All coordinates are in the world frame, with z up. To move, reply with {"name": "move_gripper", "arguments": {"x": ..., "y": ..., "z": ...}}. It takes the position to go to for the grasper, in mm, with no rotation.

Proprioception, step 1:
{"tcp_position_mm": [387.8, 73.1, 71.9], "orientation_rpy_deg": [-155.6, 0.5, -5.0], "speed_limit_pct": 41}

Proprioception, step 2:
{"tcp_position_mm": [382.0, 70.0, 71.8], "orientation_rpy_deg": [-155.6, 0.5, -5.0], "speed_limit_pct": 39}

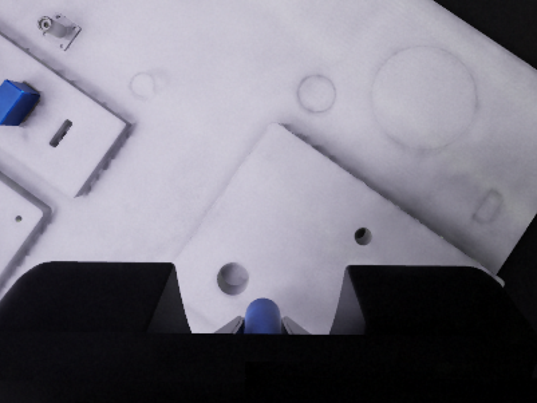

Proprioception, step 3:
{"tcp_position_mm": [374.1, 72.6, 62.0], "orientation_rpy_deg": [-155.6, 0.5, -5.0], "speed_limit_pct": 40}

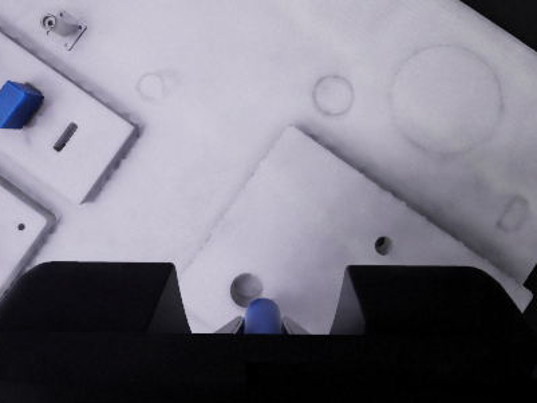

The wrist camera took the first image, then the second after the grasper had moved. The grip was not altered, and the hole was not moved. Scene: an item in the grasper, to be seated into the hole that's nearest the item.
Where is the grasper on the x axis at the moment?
374.1
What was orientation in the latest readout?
[-155.6, 0.5, -5.0]
